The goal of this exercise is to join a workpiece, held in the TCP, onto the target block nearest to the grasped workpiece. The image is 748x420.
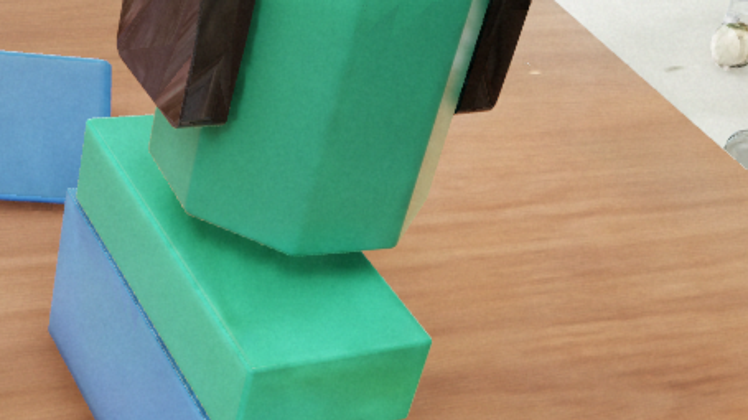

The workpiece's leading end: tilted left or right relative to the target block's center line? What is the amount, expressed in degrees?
0°

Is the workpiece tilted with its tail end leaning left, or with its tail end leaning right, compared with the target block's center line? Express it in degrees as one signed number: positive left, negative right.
0

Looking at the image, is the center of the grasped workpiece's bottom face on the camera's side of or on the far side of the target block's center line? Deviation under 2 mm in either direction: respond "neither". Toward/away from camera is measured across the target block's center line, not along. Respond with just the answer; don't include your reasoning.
Far side

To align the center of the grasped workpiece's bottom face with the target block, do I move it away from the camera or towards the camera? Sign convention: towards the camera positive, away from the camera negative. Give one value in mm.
6

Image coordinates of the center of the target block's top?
(250, 221)

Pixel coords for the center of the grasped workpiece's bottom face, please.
(289, 177)

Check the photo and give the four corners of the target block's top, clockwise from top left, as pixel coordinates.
(83, 115), (250, 105), (437, 340), (250, 371)

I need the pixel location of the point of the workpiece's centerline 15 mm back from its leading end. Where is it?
(312, 87)

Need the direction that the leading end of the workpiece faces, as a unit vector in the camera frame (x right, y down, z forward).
[-0.25, 0.79, 0.56]

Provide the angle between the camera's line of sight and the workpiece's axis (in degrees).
59

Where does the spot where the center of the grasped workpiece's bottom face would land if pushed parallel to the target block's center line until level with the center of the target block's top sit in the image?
(282, 207)

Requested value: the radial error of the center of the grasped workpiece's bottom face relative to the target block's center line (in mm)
7
